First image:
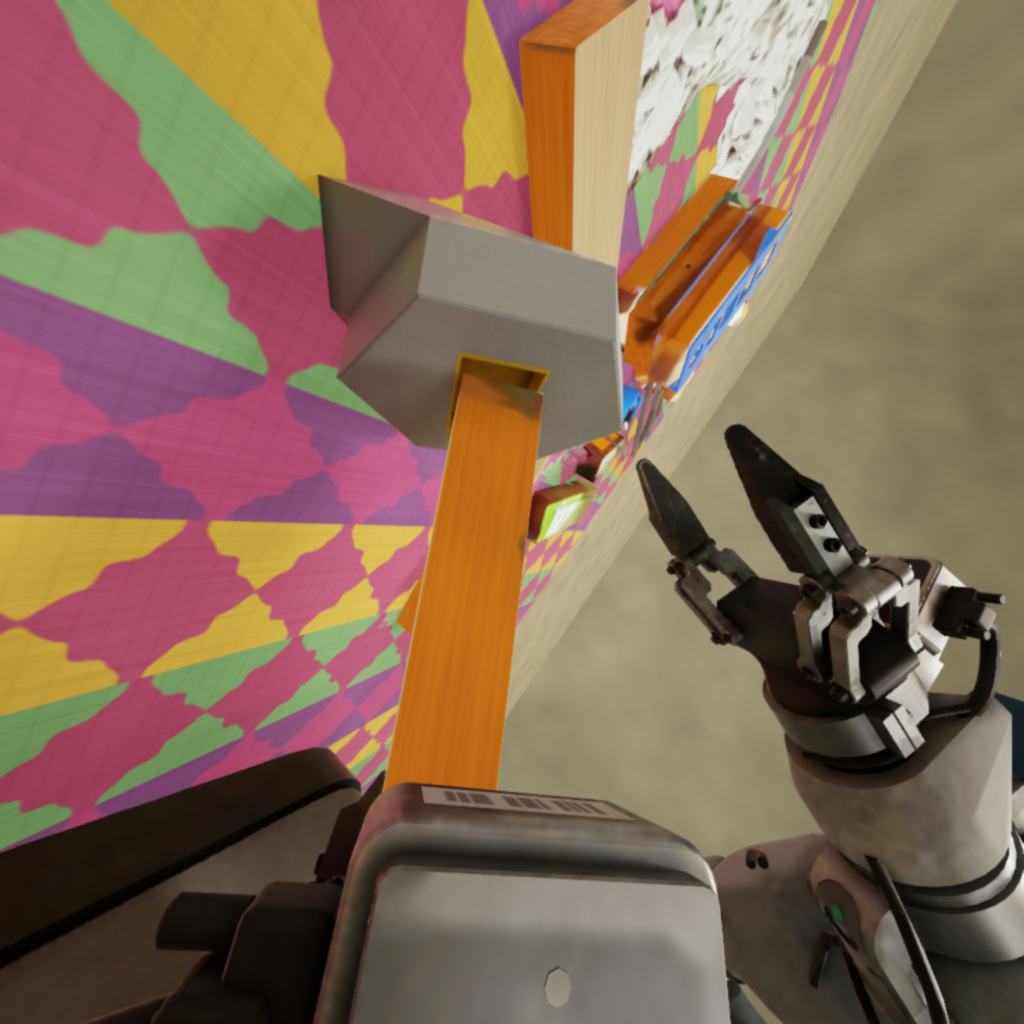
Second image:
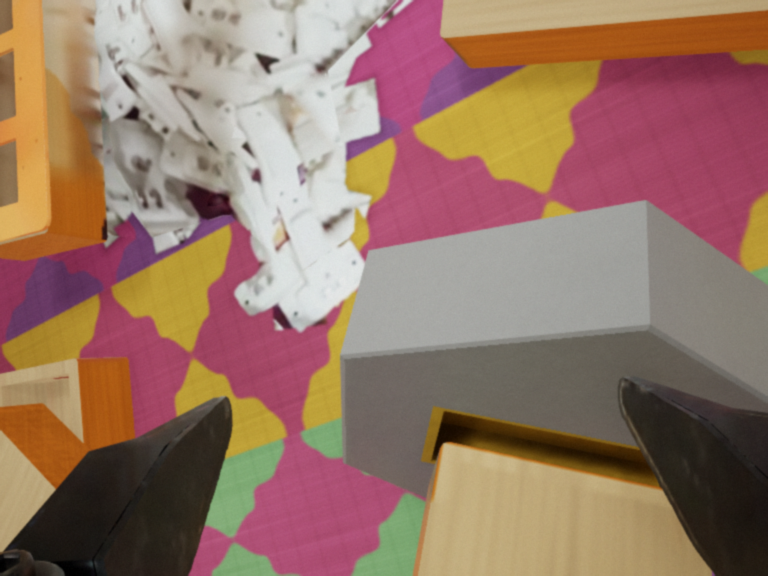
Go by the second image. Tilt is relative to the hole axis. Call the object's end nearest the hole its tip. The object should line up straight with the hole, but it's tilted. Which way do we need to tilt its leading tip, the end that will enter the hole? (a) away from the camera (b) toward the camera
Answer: a
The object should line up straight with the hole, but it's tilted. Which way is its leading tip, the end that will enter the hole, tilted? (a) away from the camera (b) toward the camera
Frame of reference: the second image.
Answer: b
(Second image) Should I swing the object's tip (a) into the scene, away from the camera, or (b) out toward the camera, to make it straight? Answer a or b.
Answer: a
